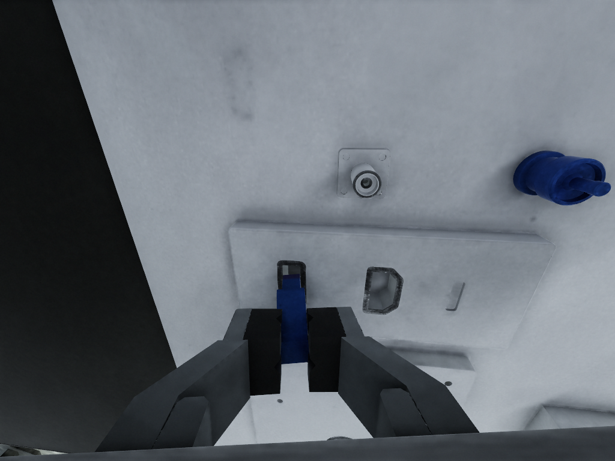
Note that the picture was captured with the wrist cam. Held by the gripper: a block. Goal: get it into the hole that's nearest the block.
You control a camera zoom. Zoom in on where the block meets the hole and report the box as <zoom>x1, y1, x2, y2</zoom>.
<zoom>210, 230, 350, 370</zoom>
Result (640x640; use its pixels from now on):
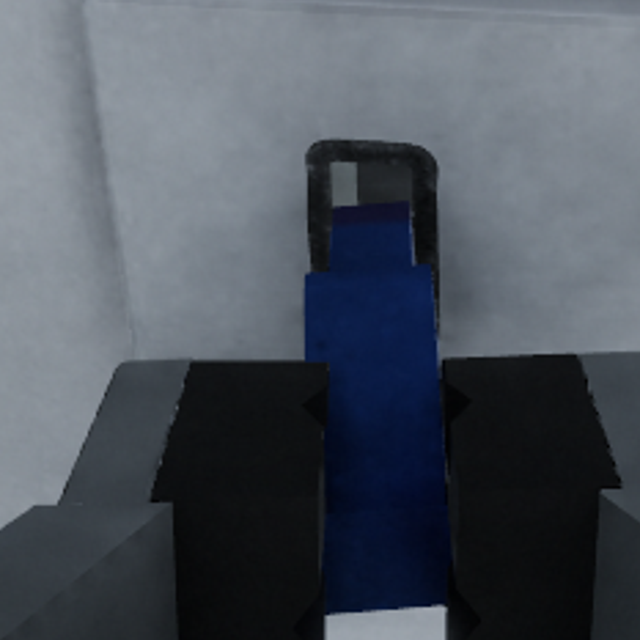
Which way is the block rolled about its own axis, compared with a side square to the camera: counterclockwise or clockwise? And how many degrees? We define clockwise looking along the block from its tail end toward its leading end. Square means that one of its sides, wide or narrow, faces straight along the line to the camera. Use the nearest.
5° counterclockwise
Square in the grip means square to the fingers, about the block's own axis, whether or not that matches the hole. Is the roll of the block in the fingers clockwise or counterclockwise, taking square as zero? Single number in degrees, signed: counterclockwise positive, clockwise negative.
6
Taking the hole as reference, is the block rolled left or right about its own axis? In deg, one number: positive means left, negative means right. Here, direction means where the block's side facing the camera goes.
3
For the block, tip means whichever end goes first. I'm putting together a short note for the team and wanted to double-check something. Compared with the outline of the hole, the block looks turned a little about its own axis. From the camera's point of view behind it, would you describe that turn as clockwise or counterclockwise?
Counterclockwise
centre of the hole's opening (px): (373, 253)
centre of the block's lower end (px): (381, 286)
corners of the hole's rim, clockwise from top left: (327, 161), (412, 165), (416, 339), (338, 333)
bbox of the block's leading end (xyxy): [331, 199, 426, 366]
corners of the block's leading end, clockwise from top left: (331, 206), (409, 199), (426, 359), (355, 366)
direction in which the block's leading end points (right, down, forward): [-0.06, -0.44, 0.90]
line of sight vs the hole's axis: 39°
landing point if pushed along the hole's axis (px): (389, 253)
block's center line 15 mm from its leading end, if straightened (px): (347, 415)
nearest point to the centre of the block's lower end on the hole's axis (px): (364, 286)
